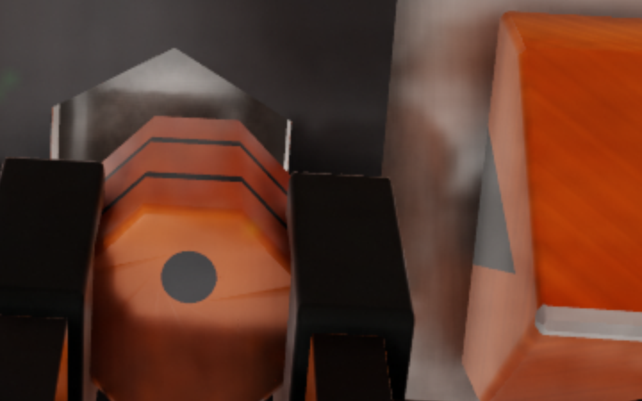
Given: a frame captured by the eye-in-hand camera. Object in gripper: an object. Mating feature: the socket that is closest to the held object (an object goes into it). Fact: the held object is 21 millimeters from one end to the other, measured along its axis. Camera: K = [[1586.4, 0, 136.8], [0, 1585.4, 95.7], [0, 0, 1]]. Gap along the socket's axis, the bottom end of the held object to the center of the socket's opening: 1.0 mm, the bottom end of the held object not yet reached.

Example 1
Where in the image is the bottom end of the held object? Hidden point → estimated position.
(192, 211)
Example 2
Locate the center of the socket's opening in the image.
(168, 180)
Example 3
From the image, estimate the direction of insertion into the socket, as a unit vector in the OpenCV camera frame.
[0.06, -0.27, 0.96]
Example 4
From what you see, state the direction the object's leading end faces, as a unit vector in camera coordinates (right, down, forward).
[0.05, -0.26, 0.96]
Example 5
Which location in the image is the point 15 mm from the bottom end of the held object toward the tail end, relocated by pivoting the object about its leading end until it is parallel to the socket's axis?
(185, 287)
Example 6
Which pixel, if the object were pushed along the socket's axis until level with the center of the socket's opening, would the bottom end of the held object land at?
(192, 206)
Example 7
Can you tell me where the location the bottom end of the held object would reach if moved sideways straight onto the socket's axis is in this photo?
(167, 185)
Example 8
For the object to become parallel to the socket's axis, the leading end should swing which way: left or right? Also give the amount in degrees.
1 degree right
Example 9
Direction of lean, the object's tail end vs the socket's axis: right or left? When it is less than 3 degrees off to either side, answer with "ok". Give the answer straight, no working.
ok
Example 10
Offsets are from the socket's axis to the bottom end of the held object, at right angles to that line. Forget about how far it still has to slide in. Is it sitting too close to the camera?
No
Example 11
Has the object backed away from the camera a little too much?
Yes
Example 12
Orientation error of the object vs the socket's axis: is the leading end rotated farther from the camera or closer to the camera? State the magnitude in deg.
0 degrees
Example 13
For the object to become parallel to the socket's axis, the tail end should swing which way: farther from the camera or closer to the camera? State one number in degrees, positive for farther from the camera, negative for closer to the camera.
0
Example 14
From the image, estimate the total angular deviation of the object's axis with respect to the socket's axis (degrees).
1
